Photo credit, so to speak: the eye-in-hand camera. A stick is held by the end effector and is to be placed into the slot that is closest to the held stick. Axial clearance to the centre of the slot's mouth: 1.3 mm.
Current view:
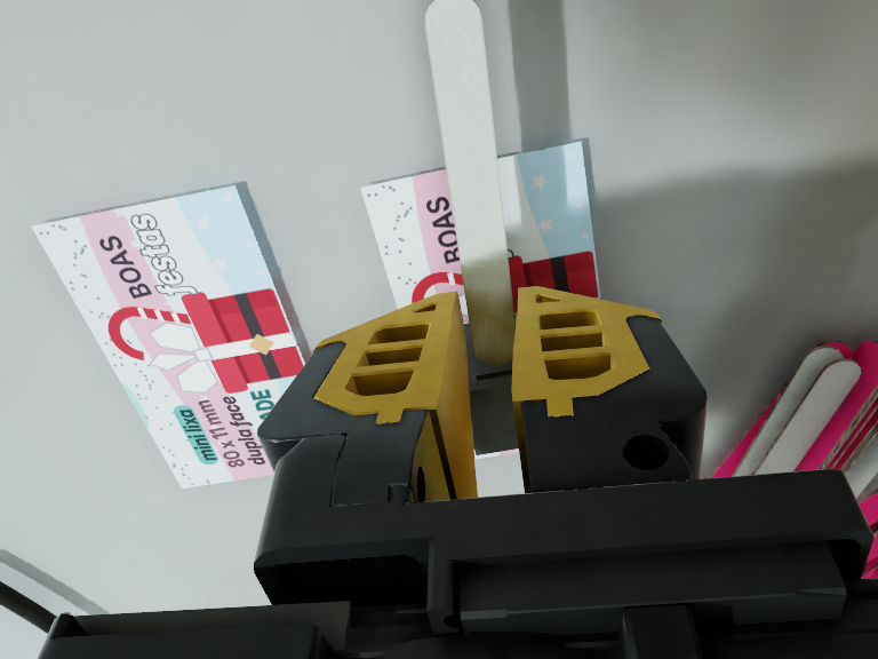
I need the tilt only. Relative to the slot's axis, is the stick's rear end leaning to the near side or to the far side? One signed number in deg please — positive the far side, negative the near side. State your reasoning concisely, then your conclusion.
Leading end at (497, 363)
50 mm back along its center line: (471, 161)
If it were straight, that would be at (452, 166)
The difference has a component of 1.2 px to the far side
At about 2.13 px/mm, that's 1.2 / 2.13 = 0.6 mm
Its rear end leans asin(0.6 / 50) = 1° that way, so its leading end points to the near side
Answer: 1
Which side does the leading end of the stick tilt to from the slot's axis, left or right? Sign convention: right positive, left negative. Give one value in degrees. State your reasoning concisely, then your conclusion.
Leading end at (497, 363)
50 mm back along its center line: (471, 161)
If it were straight, that would be at (452, 166)
The difference has a component of 19.3 px right
At about 5.17 px/mm, that's 19.3 / 5.17 = 3.7 mm
Its rear end leans asin(3.7 / 50) = 4° that way, so its leading end points left
Answer: -4
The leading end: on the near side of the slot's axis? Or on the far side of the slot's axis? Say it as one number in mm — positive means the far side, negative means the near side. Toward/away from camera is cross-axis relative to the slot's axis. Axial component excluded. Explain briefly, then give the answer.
Leading end at (497, 363), slot at (499, 374)
Gap along the axis ≈ 1.3 mm
Pushed straight in, it lands at (498, 367)
Its miss has a component of 6.3 px to the far side
Scale that way ≈ 2.74 px/mm
Offset = 6.3 / 2.74 = 2.3 mm
Answer: 2.3
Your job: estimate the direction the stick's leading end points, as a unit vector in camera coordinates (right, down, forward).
[0.14, 0.81, 0.57]
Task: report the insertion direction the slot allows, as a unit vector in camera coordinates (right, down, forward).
[0.22, 0.79, 0.57]
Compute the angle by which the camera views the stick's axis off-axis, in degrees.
52
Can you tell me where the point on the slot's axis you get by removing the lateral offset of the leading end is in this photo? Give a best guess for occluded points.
(498, 370)
